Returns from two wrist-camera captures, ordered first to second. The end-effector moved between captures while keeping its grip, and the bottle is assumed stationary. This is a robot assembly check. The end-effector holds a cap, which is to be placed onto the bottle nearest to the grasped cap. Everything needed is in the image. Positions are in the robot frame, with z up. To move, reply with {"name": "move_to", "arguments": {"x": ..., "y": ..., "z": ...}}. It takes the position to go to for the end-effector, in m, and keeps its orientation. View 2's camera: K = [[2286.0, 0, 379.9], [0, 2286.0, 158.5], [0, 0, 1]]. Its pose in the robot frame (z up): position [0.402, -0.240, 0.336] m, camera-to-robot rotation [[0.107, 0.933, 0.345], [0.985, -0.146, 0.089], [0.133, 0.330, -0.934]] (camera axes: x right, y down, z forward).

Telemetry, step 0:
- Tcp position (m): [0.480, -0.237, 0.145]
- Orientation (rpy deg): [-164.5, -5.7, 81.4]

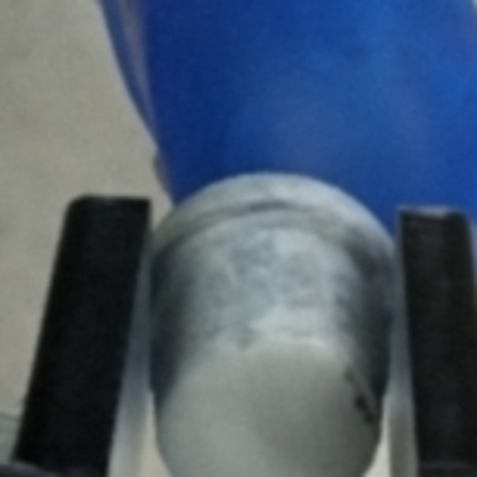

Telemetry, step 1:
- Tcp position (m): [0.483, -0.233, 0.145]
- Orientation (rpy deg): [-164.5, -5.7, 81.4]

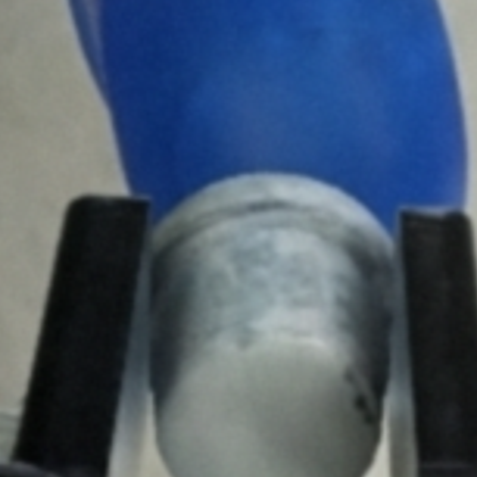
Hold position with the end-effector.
{"name": "move_to", "arguments": {"x": 0.483, "y": -0.233, "z": 0.145}}
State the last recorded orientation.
[-164.5, -5.7, 81.4]
